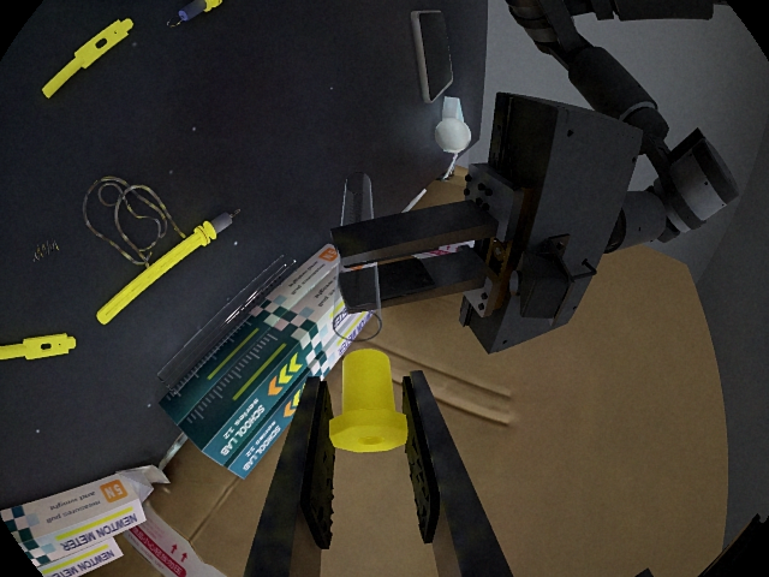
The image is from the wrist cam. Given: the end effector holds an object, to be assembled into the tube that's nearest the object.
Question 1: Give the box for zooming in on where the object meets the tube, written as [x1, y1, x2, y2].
[270, 270, 450, 450]
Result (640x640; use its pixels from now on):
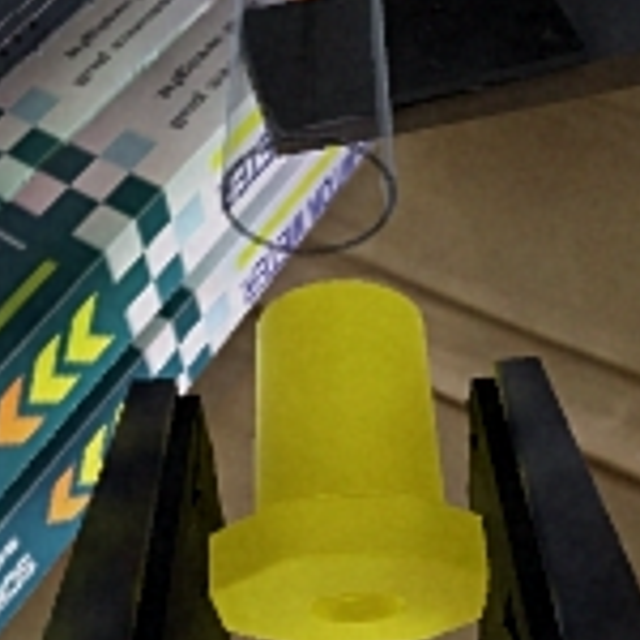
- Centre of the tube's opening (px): [308, 200]
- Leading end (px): [340, 327]
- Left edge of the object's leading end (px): [256, 329]
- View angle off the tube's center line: 48°
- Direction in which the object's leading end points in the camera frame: [-0.08, -0.68, 0.73]
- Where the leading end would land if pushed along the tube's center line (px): [335, 200]
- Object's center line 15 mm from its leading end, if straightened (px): [345, 464]
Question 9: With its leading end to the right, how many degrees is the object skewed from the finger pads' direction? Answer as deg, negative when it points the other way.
0
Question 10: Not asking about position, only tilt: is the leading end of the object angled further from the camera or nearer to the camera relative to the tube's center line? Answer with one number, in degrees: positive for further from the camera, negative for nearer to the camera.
-1
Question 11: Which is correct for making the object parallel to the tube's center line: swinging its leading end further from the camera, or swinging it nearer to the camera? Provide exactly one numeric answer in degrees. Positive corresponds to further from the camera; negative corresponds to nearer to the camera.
+1
